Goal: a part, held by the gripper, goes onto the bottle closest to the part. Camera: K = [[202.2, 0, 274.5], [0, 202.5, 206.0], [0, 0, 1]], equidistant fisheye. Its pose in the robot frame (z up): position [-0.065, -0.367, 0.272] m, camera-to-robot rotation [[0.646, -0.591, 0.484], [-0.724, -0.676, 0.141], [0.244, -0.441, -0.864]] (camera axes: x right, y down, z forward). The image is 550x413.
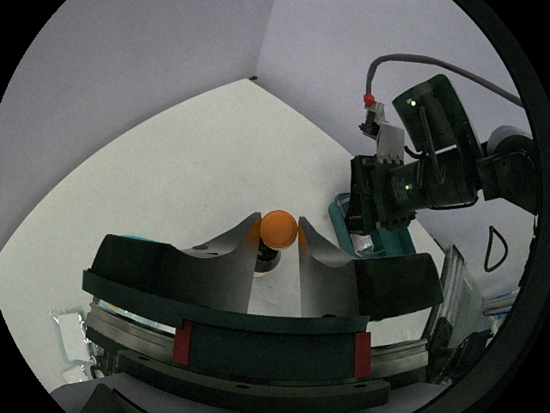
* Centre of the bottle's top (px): [267, 243]
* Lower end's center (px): [279, 232]
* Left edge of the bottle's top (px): [254, 242]
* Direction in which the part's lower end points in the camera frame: [0.05, 0.27, 0.96]
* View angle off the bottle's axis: 20°
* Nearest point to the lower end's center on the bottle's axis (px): [275, 232]
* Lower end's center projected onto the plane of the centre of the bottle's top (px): [270, 242]
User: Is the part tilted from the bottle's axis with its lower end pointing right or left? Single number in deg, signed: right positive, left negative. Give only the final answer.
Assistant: 17
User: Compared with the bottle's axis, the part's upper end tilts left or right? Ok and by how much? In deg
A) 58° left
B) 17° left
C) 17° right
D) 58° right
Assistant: B
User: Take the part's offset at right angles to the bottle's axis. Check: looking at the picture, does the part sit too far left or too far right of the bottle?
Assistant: Too far right
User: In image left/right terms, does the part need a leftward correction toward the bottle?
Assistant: Yes
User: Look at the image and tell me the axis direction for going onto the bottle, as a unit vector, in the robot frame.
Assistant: [0.00, 0.00, -1.00]
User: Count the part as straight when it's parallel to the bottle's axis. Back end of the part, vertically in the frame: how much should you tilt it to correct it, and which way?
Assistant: 11°, up
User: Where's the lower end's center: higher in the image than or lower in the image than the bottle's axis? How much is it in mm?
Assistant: 1.0 mm higher
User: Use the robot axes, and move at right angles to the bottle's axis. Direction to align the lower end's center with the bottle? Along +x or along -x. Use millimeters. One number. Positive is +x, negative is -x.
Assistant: -2.6
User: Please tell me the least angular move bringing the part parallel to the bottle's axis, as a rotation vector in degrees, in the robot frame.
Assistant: [5, 20, 0]
